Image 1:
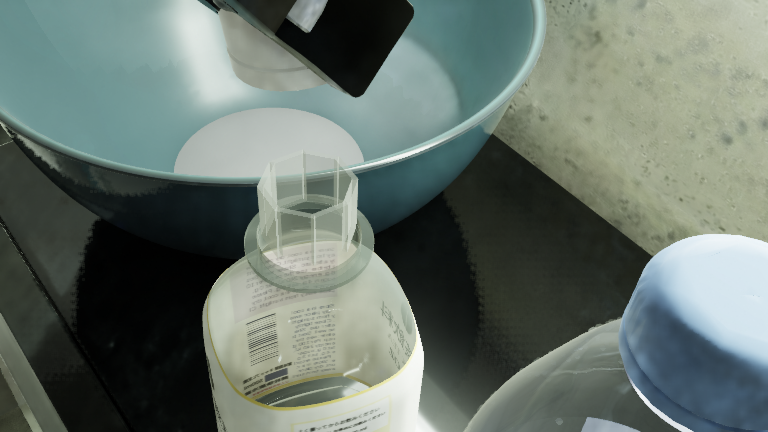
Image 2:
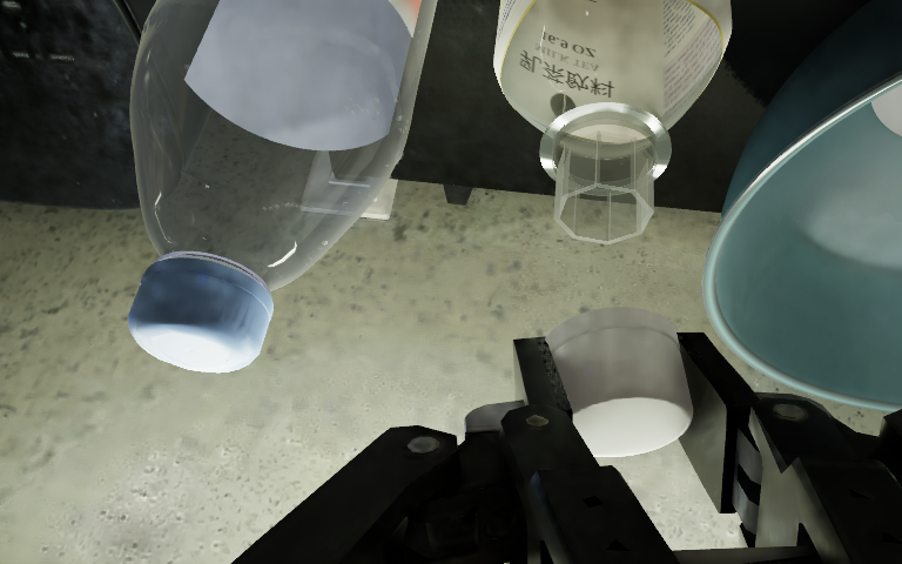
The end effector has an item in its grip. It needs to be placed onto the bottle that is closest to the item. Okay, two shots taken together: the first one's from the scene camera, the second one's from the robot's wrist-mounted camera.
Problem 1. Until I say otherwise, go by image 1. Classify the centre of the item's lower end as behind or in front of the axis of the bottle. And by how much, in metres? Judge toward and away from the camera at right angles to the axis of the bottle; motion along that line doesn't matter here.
Behind, 0.0018 m
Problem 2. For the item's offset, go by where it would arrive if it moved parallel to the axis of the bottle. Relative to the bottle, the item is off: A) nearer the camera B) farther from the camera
B
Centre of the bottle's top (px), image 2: (602, 215)
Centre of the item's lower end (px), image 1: (301, 52)
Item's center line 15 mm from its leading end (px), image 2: (619, 407)
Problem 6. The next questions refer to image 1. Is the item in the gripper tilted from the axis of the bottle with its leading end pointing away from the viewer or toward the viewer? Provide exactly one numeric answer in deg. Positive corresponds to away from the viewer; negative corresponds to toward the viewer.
-3.6
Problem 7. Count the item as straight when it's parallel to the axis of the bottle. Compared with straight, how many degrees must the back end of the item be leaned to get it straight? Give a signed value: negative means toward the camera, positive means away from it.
-3.6°
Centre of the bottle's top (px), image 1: (307, 182)
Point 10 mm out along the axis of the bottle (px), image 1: (307, 150)
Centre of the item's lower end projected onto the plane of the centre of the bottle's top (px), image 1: (303, 177)
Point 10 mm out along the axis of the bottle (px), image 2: (601, 249)
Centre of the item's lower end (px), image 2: (608, 346)
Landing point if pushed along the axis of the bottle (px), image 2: (611, 216)
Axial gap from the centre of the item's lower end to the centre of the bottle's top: 0.0354 m
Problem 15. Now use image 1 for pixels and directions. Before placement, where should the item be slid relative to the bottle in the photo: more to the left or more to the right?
It should be slid more to the right.
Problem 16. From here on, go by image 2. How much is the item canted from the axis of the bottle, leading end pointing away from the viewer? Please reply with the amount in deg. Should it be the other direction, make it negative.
5.0
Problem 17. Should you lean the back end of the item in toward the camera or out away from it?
away
